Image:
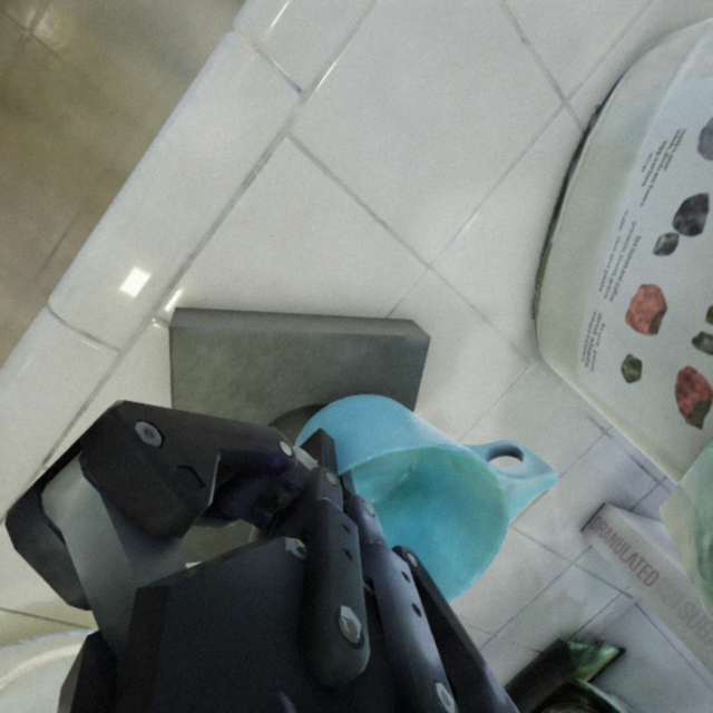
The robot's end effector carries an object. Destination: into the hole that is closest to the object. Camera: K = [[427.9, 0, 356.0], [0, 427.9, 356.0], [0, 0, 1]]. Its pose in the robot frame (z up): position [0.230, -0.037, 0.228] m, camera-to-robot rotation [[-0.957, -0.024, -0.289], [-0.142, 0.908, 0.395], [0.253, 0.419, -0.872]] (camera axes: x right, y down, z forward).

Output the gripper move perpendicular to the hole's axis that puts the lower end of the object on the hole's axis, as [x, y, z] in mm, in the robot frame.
[15.4, 25.5, 0.0]
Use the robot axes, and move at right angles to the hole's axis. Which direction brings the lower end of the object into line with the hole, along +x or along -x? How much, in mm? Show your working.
Move right ≈ -23.8 mm, along [-0.93, -0.37, 0.00]
Move farther from the camera ≈ 17.9 mm, along [-0.37, 0.93, 0.00]
x: -23.8 × -0.93 + 17.9 × -0.37 = 15.5 mm
Answer: +x, 15.5 mm
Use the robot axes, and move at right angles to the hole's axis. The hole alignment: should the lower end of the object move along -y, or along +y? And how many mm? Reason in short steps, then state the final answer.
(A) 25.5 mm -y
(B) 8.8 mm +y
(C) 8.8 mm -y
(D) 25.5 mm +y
Move right ≈ -23.8 mm, along [-0.93, -0.37, 0.00]
Move farther from the camera ≈ 17.9 mm, along [-0.37, 0.93, 0.00]
y: -23.8 × -0.37 + 17.9 × 0.93 = 25.5 mm
Answer: D
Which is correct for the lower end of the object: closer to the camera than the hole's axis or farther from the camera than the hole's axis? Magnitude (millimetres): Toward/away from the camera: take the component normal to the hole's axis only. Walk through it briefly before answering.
Leading end at [356, 448], hole at [315, 461]
Gap along the axis ≈ 23.4 mm
Pushed straight in, it lands at [346, 424]
Its miss has a component of 24.6 px closer to the camera
Scale that way ≈ 1.37 px/mm
Offset = 24.6 / 1.37 = 18.0 mm
Answer: closer, 18.0 mm
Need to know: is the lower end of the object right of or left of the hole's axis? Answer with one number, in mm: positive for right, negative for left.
23.8
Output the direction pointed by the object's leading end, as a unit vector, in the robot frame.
[0.00, 0.00, -1.00]
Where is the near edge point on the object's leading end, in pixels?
[341, 397]
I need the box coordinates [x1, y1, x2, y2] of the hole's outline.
[246, 404, 378, 511]
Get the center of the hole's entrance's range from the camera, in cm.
26.0 cm
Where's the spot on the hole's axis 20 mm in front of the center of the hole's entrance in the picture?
[321, 484]
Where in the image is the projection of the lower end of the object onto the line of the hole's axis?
[322, 488]
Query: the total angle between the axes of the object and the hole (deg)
0°
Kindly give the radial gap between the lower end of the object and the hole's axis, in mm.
29.8 mm
